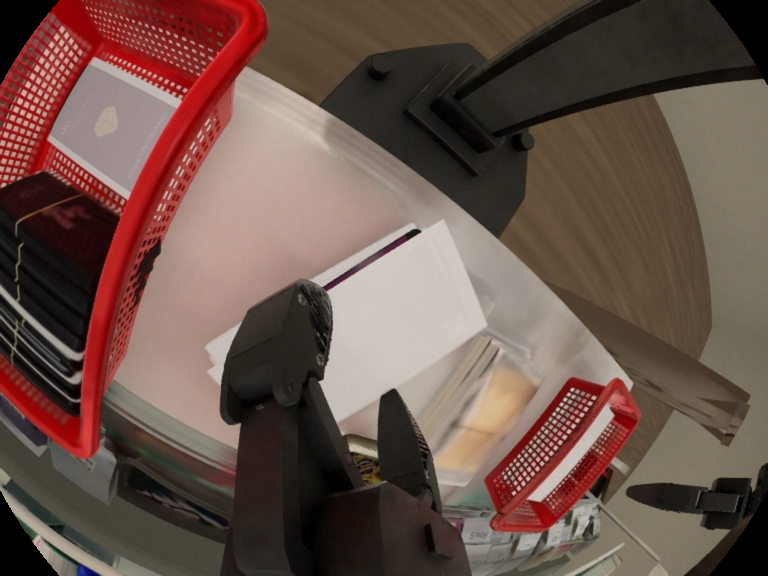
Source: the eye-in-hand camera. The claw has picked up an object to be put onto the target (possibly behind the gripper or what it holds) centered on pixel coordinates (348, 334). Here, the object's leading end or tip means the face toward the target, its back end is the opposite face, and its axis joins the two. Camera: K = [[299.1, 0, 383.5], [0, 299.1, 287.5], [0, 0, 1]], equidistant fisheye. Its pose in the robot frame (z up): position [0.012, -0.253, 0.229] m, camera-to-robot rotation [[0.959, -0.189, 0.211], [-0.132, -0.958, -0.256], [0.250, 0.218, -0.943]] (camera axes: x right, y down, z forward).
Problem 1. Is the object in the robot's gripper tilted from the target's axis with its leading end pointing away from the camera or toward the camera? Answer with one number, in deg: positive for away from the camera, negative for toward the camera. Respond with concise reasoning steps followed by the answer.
Leading end at [355, 350]
10 mm back along its center line: [359, 359]
If it were straight, that would be at [358, 357]
The difference has a component of 1.7 px away from the camera
At about 1.45 px/mm, that's 1.7 / 1.45 = 1.2 mm
Its back end leans asin(1.2 / 10) = 7° that way, so its leading end points toward the camera
Final answer: -7
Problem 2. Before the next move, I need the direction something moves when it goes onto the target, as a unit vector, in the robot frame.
[0.00, 0.00, -1.00]
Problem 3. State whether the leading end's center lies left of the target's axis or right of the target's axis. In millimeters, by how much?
right, 0.6 mm
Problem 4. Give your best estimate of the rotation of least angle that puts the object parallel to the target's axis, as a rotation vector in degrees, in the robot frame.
[-7, -1, 0]
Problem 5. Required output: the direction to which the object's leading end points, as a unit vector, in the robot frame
[-0.02, 0.12, -0.99]
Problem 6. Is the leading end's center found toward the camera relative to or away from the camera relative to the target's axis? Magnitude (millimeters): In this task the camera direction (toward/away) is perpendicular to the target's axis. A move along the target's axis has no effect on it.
away, 4.8 mm
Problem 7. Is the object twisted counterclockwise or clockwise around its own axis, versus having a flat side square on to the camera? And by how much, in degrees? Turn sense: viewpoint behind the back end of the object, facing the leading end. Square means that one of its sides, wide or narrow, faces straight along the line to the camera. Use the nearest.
counterclockwise, 13°
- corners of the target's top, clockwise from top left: [224, 353], [419, 224], [464, 311], [289, 425]
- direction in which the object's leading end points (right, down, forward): [-0.28, -0.33, 0.90]
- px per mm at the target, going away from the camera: 1.3
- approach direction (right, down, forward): [-0.25, -0.22, 0.94]
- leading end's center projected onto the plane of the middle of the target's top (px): [351, 340]
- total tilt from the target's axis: 7°
